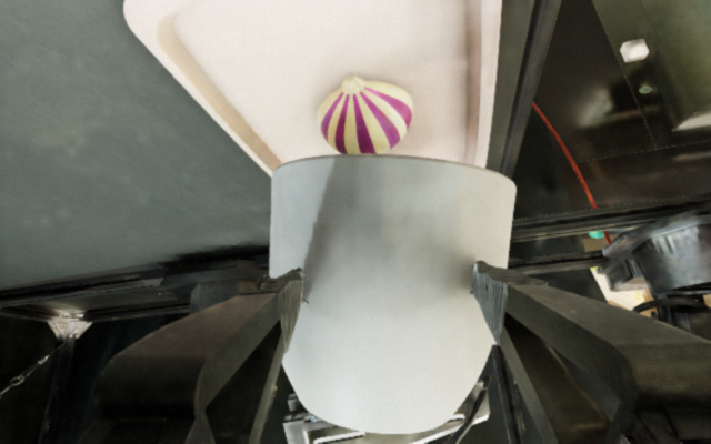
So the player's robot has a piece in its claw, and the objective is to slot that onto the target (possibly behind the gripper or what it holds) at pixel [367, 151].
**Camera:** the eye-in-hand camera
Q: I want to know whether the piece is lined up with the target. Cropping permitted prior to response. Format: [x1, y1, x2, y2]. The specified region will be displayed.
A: [180, 50, 520, 390]
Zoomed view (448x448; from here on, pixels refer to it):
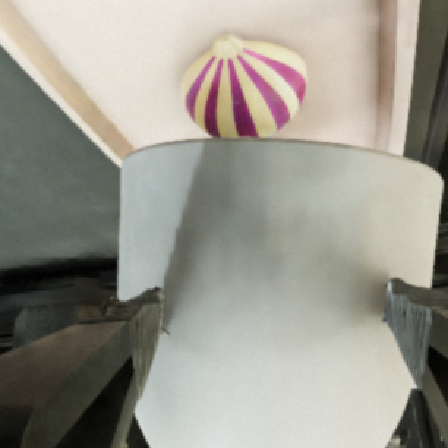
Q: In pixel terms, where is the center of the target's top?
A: (247, 134)
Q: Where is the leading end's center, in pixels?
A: (277, 179)
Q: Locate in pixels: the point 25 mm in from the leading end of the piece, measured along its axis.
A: (273, 240)
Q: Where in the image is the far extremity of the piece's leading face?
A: (282, 204)
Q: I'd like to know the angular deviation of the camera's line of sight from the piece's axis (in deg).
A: 78
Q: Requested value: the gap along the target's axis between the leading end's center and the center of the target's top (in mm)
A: 23.1
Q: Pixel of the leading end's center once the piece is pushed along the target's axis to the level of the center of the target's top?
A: (272, 131)
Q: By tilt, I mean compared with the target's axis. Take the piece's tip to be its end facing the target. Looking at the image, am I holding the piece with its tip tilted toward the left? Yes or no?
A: No
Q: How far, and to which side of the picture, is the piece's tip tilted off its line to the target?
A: 9° to the right
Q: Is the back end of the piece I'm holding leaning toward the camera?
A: No.
